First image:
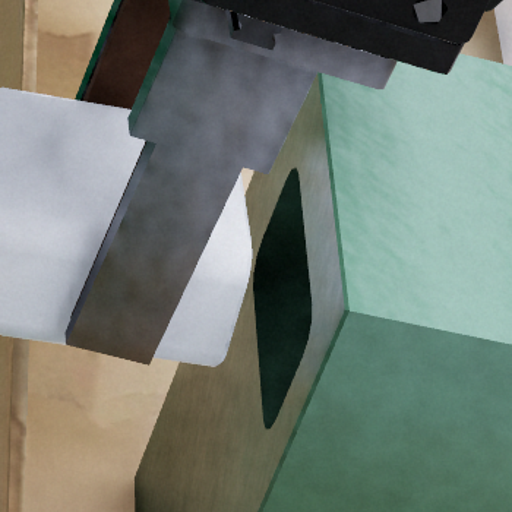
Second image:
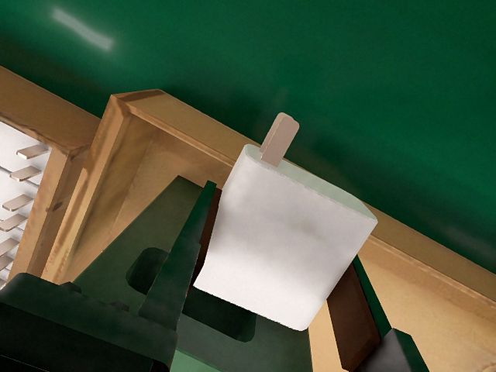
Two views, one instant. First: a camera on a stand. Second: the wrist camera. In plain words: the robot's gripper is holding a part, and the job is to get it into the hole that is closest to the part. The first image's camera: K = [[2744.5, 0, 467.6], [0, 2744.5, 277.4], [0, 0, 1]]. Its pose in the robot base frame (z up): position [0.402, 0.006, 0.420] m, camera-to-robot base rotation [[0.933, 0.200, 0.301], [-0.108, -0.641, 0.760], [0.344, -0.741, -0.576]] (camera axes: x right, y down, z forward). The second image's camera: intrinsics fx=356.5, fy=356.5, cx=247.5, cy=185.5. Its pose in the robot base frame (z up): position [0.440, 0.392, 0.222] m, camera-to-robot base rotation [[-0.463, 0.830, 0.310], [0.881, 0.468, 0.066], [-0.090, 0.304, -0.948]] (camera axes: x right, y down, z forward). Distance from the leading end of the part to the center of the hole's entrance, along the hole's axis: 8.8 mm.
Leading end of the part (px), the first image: [227, 245]
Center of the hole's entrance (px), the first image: [281, 295]
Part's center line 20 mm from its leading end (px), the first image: [125, 228]
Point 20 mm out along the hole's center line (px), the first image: [179, 274]
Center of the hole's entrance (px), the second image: [196, 291]
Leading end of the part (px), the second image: [246, 288]
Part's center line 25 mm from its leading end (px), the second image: [276, 236]
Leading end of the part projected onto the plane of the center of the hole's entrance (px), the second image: [236, 304]
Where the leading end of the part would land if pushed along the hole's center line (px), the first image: [270, 254]

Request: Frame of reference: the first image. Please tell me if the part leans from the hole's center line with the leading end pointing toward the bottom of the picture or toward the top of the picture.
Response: Up

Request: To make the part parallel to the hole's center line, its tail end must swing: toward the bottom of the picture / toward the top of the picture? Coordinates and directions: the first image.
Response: Up

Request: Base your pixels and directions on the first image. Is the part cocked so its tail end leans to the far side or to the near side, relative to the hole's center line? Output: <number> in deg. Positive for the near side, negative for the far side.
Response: -1

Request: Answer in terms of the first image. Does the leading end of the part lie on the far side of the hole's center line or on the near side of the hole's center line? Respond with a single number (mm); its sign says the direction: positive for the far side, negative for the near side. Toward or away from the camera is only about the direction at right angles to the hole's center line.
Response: 15.5

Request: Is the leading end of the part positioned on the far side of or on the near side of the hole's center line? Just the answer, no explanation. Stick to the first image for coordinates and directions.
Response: Far side

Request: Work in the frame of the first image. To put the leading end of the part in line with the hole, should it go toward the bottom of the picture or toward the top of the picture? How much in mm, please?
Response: 7.4 mm down

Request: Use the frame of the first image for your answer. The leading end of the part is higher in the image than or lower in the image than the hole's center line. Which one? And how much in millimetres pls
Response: 7.4 mm higher

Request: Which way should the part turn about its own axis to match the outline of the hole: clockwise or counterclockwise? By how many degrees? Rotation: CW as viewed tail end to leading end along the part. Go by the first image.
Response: 5 degrees clockwise

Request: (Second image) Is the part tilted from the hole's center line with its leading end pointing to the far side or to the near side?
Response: Near side

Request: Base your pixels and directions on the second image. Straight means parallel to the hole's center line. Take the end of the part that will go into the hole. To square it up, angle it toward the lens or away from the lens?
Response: Away from the lens
